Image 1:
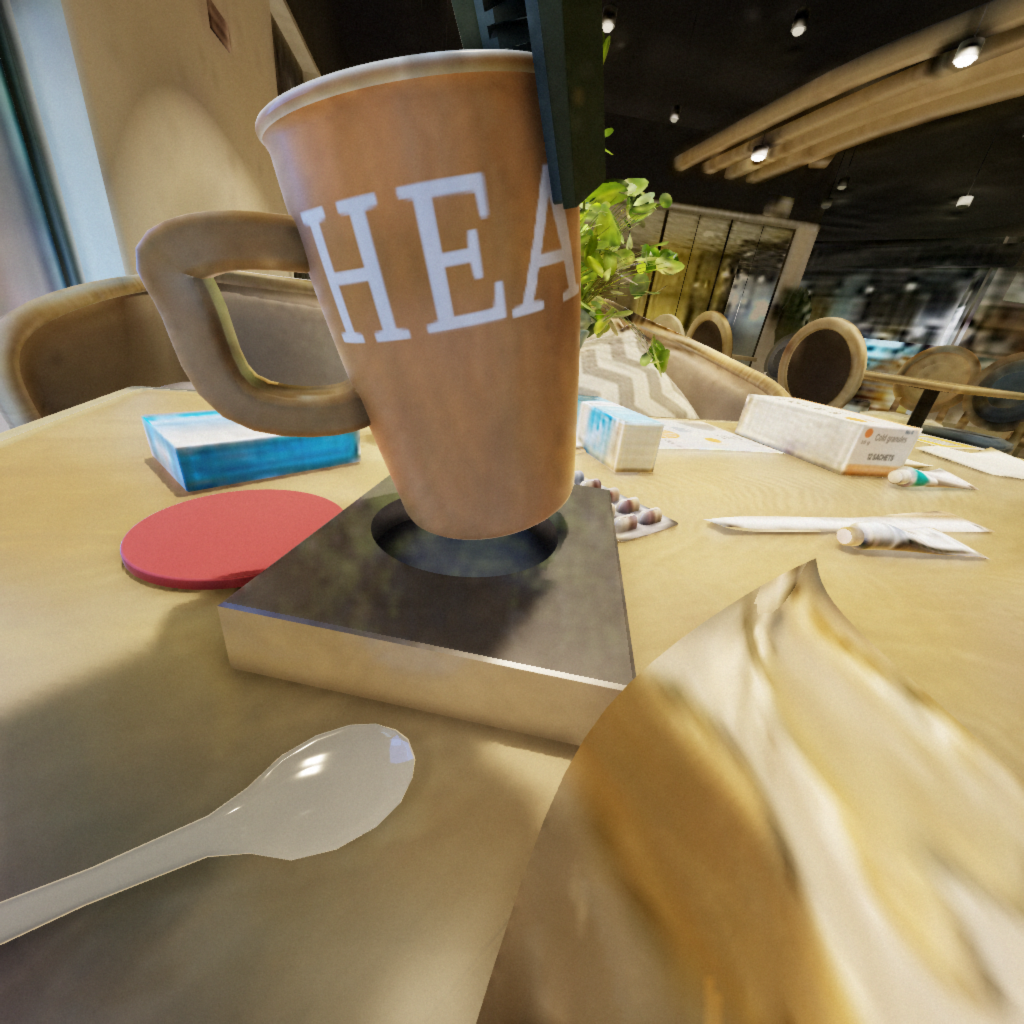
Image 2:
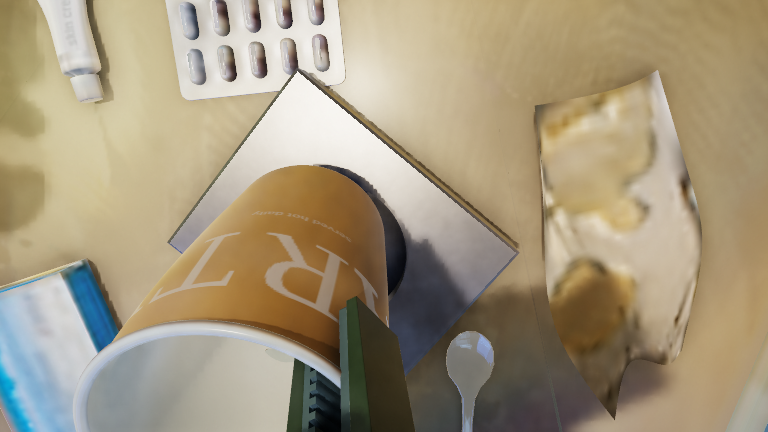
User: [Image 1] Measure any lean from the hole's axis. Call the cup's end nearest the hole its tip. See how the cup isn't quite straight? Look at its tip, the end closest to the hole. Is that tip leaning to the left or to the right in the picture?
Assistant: Right

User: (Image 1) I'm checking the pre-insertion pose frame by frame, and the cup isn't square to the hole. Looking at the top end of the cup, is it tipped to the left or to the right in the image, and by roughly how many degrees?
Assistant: To the left, about 14°

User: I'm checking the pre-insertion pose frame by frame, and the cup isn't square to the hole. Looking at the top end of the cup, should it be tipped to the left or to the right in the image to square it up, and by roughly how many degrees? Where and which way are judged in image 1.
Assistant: To the right, about 14°

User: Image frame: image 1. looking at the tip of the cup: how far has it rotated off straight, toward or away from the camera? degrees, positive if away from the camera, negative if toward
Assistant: +8°

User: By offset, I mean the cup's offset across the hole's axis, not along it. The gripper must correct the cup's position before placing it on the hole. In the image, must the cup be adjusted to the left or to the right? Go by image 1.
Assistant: To the left

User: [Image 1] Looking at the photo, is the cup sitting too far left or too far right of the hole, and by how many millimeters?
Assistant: Too far right, 8.6 mm

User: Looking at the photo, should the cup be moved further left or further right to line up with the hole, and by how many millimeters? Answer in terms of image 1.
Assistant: Further left, 8.6 mm

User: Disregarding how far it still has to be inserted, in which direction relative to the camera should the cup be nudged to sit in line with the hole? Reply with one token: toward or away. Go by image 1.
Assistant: toward

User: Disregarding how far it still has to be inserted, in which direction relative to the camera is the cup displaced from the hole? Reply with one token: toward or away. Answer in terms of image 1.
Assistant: away
